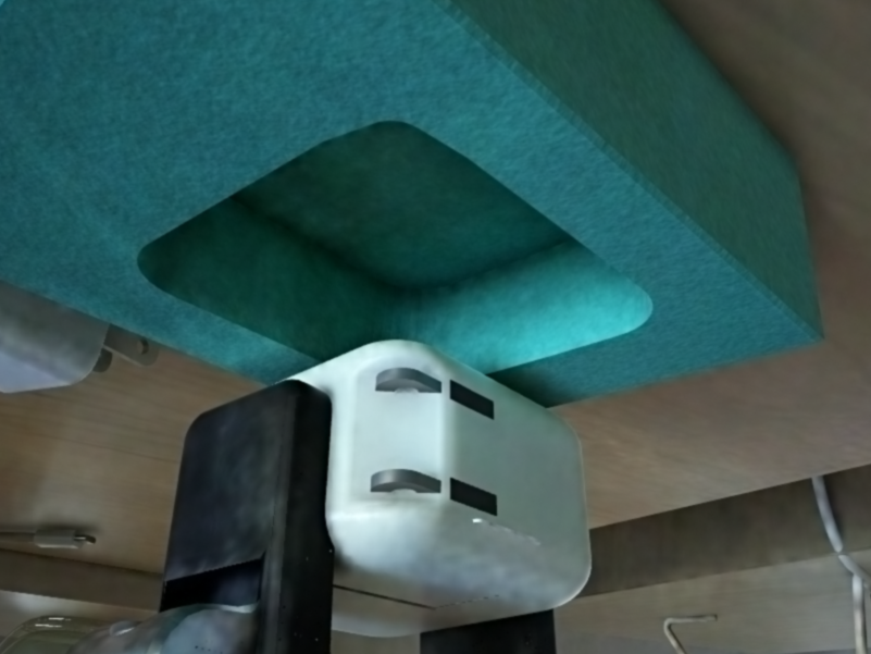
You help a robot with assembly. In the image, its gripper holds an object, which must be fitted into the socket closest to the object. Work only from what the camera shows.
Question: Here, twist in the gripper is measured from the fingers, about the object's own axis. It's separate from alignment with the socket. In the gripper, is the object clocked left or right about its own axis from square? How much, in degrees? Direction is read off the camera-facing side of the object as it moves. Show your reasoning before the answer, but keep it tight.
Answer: Across its leading end, its midline runs from (306, 442) to (498, 373)
Square in the fingers, that would run from (301, 440) to (503, 376)
So it's rolled about 3° left
Final answer: left, 3°

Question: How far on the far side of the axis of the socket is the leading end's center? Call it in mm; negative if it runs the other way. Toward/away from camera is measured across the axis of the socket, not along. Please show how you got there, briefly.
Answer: Leading end at (395, 410), socket at (399, 293)
Gap along the axis ≈ 2.5 mm
Pushed straight in, it lands at (397, 395)
Its miss has a component of 100.0 px away from the camera
Scale that way ≈ 2.95 px/mm
Offset = 100.0 / 2.95 = 33.9 mm
Final answer: +33.9

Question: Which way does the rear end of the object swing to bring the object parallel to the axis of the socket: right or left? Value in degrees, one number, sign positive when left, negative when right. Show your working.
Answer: Leading end at (395, 410)
20 mm back along its center line: (390, 542)
If it were straight, that would be at (379, 543)
The difference has a component of 10.2 px right
At about 7.06 px/mm, that's 10.2 / 7.06 = 1.4 mm
Its rear end leans asin(1.4 / 20) = 4° that way, so its leading end points left
Final answer: +4

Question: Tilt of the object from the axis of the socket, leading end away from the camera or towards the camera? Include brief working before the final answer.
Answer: If it were straight, the object would be seen about 70° from end-on
It's seen about 66° from end-on
Its rear end leans 70 - 66 = 4° towards the camera, so its leading end points away from the camera
Final answer: away

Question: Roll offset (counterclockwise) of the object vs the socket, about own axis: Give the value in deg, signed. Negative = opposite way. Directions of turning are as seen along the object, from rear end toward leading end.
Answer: -3

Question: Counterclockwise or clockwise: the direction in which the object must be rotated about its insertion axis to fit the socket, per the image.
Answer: counterclockwise
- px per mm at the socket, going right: 8.3
